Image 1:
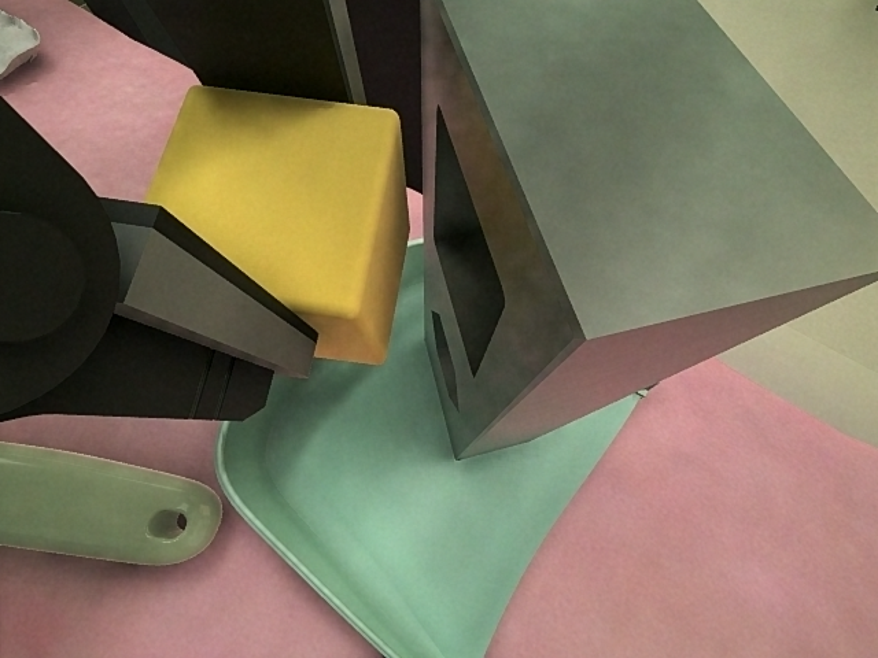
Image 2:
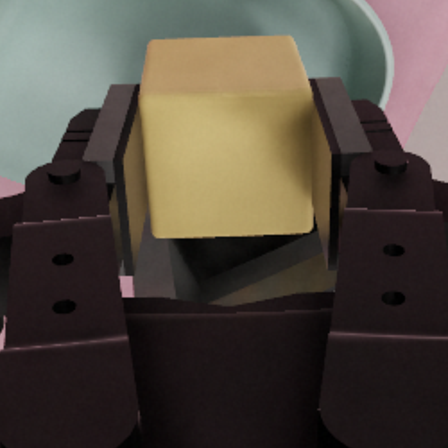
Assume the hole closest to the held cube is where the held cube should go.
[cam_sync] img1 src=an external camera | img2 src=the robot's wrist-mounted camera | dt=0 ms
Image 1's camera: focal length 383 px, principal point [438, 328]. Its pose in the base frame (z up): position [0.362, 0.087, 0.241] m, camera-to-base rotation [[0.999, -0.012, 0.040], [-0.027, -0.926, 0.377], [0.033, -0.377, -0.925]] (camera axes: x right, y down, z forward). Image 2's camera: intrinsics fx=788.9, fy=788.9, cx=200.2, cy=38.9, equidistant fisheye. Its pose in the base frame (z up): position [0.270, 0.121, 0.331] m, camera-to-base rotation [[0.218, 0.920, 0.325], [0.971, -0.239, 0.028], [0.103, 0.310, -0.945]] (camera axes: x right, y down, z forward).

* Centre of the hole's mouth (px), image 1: [458, 260]
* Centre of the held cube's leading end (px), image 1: [392, 259]
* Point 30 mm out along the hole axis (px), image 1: [284, 295]
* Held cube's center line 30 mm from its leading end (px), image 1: [222, 234]
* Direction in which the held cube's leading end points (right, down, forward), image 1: [0.99, 0.15, -0.02]
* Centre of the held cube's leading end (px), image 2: [230, 198]
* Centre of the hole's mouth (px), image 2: [241, 238]
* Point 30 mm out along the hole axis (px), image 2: [182, 131]
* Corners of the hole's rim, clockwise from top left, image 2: [165, 229], [293, 169], [331, 247], [178, 317]
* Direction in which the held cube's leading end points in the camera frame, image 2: [0.05, 0.95, 0.32]
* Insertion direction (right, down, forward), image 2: [0.42, 0.85, 0.32]
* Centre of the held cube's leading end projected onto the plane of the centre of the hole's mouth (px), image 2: [250, 236]
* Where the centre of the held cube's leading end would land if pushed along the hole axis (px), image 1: [455, 247]
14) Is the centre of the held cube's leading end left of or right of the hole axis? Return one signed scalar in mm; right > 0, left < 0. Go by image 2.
2
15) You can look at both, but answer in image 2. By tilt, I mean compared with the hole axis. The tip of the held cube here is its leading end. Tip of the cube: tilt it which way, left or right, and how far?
22° to the right
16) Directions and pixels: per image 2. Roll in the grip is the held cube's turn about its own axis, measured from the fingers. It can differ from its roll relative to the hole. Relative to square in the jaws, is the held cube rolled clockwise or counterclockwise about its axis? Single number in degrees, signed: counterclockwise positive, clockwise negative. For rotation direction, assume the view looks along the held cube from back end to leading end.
1
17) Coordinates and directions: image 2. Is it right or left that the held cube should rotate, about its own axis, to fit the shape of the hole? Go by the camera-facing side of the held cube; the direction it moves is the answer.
Right
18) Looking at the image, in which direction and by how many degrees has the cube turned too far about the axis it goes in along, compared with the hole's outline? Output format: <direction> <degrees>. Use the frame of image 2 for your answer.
clockwise 7
